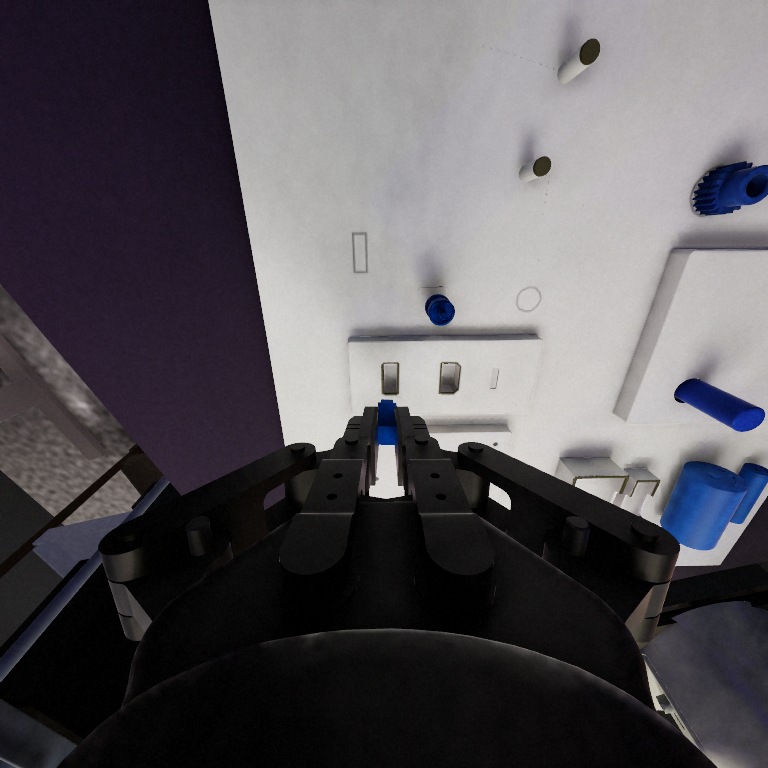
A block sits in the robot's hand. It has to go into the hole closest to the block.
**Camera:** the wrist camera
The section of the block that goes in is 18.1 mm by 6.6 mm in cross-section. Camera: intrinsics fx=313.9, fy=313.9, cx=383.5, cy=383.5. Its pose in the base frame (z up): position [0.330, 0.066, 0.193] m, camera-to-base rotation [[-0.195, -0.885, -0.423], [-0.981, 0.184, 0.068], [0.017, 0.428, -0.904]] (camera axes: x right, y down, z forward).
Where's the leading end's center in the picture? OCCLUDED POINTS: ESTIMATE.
[387, 414]
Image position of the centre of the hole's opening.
[390, 379]
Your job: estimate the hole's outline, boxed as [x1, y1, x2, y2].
[383, 363, 397, 393]
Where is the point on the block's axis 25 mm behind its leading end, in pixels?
[387, 434]
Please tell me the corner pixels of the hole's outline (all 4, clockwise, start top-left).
[383, 364], [397, 363], [397, 393], [383, 393]
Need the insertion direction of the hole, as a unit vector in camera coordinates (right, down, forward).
[-0.02, -0.43, 0.90]
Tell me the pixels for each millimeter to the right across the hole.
1.6
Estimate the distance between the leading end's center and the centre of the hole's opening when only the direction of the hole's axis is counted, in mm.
29.8 mm
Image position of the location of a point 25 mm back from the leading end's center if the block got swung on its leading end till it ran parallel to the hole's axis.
[388, 441]
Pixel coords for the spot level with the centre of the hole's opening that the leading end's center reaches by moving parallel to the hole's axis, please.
[385, 390]
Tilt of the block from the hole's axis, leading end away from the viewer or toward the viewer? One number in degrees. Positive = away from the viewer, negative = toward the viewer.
+9
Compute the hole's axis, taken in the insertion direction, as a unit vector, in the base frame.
[0.00, 0.00, -1.00]
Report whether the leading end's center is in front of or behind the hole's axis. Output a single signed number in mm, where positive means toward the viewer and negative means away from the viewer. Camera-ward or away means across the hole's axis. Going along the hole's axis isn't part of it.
-7.6
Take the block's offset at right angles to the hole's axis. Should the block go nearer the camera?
Yes
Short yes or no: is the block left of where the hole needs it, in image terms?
Yes
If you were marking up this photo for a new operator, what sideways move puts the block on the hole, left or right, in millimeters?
Right, 3.4 mm
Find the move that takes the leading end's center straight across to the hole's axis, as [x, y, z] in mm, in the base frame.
[7.1, -4.3, 0.0]
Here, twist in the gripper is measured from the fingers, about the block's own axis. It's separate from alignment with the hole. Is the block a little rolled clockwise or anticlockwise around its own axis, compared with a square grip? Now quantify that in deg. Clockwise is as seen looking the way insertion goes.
0°
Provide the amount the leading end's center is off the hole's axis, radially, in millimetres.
8.3 mm
